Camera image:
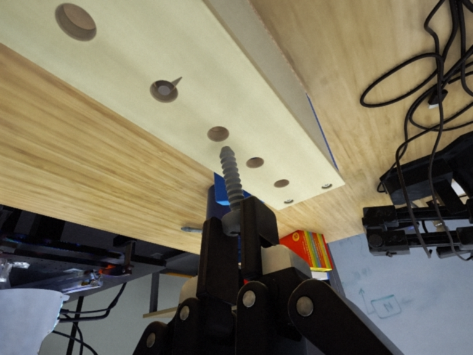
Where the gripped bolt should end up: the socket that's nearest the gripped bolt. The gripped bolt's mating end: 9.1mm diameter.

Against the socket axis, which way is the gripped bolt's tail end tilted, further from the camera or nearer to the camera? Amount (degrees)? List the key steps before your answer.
If it were straight, the gripped bolt would be seen about 50° from end-on
It's seen about 57° from end-on
Its tail end leans 57 - 50 = 7° further from the camera, so its leading end points nearer to the camera
=> further, 7°
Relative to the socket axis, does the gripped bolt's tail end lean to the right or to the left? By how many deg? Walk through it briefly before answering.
Leading end at (225, 148)
30 mm back along its center line: (235, 195)
If it were straight, that would be at (230, 193)
The difference has a component of 5.1 px to the right
At about 1.89 px/mm, that's 5.1 / 1.89 = 2.7 mm
Its tail end leans asin(2.7 / 30) = 5° that way, so its leading end points to the left
=> right, 5°
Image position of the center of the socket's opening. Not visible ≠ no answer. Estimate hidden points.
(218, 134)
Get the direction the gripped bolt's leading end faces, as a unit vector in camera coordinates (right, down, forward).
[-0.19, -0.88, 0.44]
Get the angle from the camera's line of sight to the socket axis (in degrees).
47°
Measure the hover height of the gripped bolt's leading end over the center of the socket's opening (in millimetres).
9.4 mm
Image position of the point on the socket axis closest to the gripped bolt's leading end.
(219, 146)
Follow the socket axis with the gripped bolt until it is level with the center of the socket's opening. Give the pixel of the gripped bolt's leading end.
(224, 136)
